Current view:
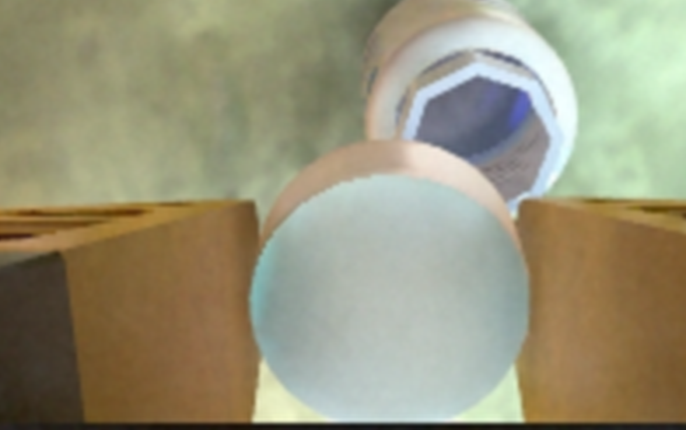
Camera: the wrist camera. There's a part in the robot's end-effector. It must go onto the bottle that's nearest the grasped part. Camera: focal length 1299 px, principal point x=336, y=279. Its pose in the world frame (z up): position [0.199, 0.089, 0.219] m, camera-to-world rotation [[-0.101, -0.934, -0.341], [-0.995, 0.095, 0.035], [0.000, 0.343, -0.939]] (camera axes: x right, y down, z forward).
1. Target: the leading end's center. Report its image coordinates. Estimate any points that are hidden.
x=388, y=263

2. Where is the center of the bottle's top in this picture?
x=481, y=146

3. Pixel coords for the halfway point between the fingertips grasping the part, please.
x=387, y=267

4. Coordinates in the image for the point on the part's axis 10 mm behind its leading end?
x=389, y=306

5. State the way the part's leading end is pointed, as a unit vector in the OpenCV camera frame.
[0.03, -0.38, 0.93]

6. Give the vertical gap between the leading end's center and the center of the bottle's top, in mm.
29

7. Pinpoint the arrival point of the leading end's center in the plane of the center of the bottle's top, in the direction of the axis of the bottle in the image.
x=378, y=177

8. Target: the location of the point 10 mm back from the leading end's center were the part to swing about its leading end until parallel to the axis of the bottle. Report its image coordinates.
x=393, y=302

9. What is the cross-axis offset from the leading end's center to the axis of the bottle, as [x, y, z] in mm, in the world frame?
[2.4, -11.8, 0.0]

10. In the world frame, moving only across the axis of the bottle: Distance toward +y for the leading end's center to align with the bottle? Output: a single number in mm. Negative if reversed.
-12

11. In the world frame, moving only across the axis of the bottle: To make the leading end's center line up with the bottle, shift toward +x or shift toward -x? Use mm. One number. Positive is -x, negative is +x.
-2

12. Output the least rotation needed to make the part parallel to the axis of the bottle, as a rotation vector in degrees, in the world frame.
[2, 2, 0]

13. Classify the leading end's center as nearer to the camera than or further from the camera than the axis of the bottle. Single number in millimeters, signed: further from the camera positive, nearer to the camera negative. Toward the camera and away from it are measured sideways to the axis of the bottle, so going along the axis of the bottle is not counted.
0
